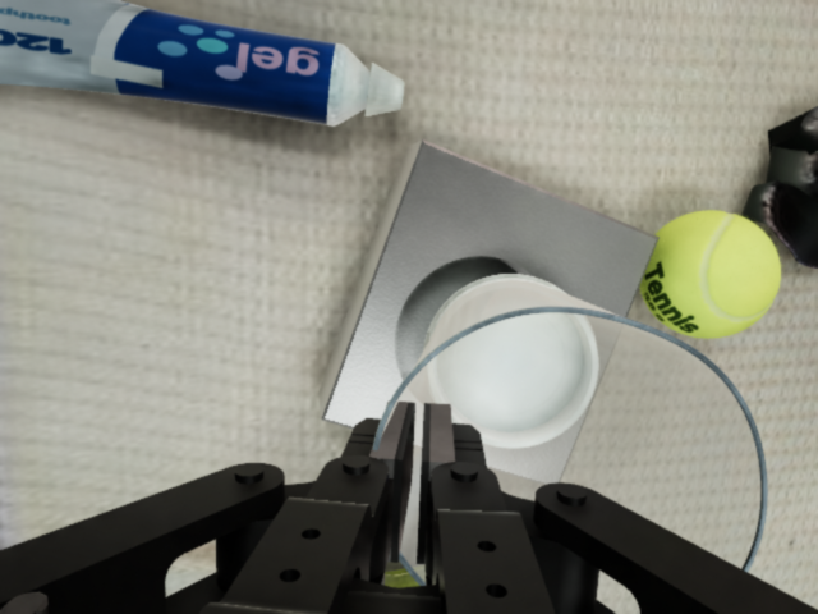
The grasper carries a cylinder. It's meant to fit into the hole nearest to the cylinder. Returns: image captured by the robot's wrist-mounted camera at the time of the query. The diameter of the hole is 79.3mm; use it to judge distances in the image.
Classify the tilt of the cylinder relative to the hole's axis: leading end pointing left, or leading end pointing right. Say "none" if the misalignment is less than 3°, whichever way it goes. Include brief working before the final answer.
Leading end at [508, 359]
50 mm back along its center line: [522, 386]
If it were straight, that would be at [554, 393]
The difference has a component of 31.0 px left
At about 2.58 px/mm, that's 31.0 / 2.58 = 12.0 mm
Its back end leans asin(12.0 / 50) = 14° that way, so its leading end points right
So: Right

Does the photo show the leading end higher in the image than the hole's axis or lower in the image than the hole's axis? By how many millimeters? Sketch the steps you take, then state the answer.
Leading end at [508, 359], hole at [478, 340]
Gap along the axis ≈ 16.0 mm
Pushed straight in, it lands at [497, 351]
Its miss has a component of 11.6 px down in the image
Scale that way ≈ 2.07 px/mm
Offset = 11.6 / 2.07 = 5.6 mm
So: 5.6 mm lower

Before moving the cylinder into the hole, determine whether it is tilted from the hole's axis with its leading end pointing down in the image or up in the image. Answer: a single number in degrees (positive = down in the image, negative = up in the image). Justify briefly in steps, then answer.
Leading end at [508, 359]
50 mm back along its center line: [522, 386]
If it were straight, that would be at [554, 393]
The difference has a component of 7.3 px up in the image
At about 2.63 px/mm, that's 7.3 / 2.63 = 2.8 mm
Its back end leans asin(2.8 / 50) = 3° that way, so its leading end points down in the image
So: 3

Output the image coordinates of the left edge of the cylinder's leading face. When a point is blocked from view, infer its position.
[422, 359]

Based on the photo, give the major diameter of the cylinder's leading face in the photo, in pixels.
174

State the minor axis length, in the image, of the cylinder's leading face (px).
169

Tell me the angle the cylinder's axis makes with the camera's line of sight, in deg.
12

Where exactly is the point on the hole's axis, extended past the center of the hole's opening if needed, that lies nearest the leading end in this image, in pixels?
[488, 348]
